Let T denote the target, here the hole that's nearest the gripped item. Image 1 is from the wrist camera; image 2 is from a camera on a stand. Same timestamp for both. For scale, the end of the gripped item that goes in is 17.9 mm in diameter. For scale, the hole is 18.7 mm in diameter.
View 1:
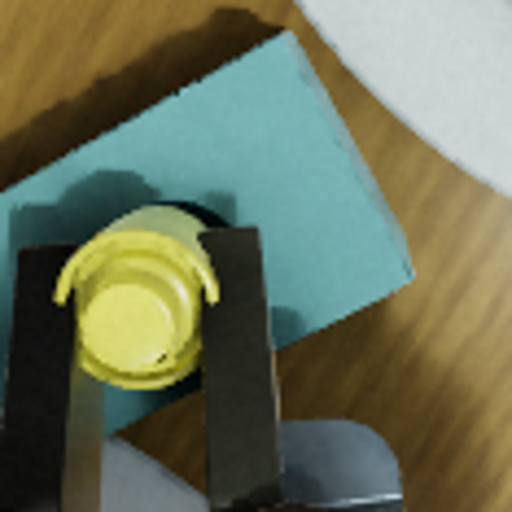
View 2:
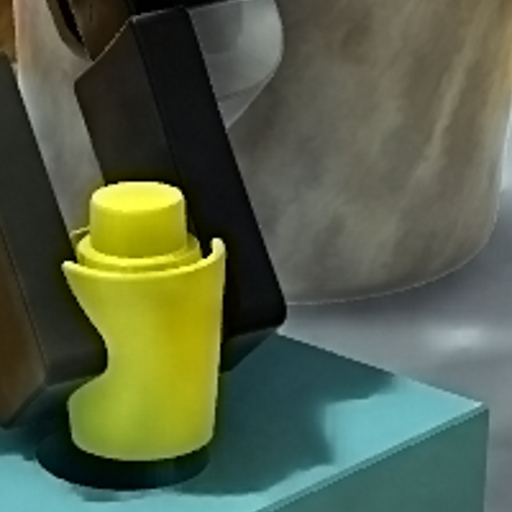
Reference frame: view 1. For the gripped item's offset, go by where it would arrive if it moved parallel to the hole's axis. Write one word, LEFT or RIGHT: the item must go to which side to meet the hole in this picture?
RIGHT

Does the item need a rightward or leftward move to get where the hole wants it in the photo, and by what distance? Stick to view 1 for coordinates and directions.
Rightward, 2 mm

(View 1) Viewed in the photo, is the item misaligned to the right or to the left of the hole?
Left

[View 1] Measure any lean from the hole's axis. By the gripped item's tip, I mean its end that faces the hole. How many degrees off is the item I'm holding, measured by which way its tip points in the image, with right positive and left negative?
-2°

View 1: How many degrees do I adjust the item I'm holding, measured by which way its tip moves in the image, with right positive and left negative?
2°

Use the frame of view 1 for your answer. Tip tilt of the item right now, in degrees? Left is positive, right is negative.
+2°

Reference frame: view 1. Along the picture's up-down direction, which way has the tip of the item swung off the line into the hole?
Upward

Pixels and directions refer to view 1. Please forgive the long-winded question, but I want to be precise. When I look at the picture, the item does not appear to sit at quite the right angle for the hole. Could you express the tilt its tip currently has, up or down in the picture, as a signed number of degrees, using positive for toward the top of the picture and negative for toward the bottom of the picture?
+2°

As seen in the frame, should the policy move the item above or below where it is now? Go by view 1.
Below
